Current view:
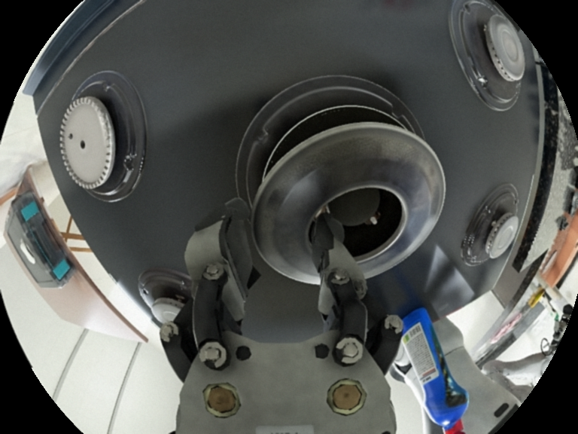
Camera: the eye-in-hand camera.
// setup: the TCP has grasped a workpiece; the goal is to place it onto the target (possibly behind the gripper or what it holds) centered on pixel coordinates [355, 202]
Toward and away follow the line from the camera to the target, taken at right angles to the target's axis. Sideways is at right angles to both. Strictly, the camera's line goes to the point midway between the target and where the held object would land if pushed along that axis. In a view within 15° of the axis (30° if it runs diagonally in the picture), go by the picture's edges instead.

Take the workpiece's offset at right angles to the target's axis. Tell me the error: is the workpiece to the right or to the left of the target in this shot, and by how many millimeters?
To the left, 7.6 millimeters

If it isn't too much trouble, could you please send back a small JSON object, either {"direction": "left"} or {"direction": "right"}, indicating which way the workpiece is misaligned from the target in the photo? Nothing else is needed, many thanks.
{"direction": "left"}

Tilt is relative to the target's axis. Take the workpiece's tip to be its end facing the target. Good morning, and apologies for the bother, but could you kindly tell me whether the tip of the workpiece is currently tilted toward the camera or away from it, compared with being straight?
Toward

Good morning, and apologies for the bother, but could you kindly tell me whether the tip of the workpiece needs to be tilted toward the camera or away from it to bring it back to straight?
Away

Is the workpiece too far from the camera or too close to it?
Too far from the camera, by 4.4 mm.

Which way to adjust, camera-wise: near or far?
Near.

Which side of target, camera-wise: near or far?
Far.
